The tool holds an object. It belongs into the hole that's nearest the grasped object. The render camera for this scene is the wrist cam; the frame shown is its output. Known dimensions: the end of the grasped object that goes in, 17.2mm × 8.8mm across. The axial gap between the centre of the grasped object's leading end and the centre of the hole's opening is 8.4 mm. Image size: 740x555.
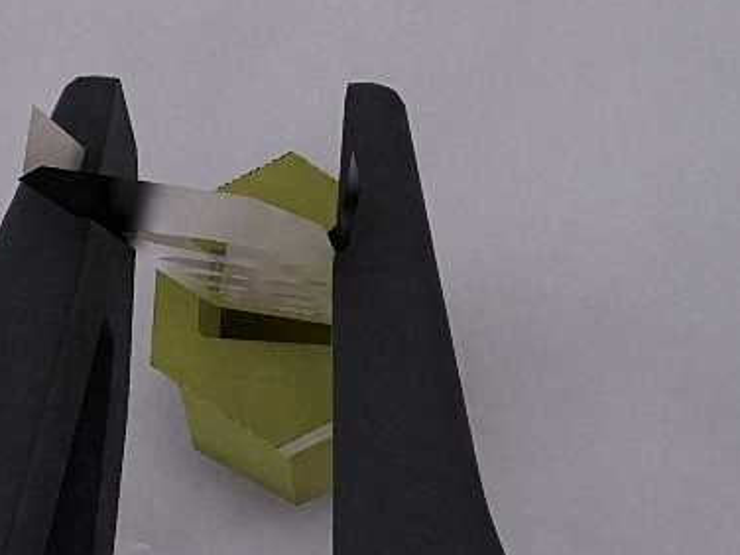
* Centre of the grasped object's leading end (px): (299, 280)
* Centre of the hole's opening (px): (283, 297)
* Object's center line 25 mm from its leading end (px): (285, 253)
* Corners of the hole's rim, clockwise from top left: (202, 248), (370, 257), (365, 347), (196, 337)
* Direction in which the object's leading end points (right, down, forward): [0.14, 0.18, 0.97]
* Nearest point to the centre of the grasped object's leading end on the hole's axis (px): (279, 289)
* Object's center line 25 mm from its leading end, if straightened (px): (287, 250)
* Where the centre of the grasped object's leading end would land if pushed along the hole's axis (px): (302, 289)
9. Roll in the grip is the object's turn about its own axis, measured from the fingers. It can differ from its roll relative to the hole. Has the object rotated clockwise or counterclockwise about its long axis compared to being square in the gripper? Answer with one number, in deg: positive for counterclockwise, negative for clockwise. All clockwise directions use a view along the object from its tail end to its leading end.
-6
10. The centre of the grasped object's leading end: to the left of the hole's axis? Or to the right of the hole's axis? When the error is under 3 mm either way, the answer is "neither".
neither
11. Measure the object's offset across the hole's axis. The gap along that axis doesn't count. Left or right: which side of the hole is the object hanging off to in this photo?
right
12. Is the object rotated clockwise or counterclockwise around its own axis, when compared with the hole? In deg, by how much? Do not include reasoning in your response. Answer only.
6° clockwise
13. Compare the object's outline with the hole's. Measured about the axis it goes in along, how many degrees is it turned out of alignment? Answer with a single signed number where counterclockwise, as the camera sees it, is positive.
-6 degrees
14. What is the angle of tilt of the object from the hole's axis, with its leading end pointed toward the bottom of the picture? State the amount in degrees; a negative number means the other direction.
-1
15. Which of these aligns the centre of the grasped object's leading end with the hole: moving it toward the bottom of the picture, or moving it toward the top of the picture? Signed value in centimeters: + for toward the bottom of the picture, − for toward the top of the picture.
0.09
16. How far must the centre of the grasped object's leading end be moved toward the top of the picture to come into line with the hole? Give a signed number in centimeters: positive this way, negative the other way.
-0.09
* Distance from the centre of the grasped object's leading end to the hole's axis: 0.22 cm
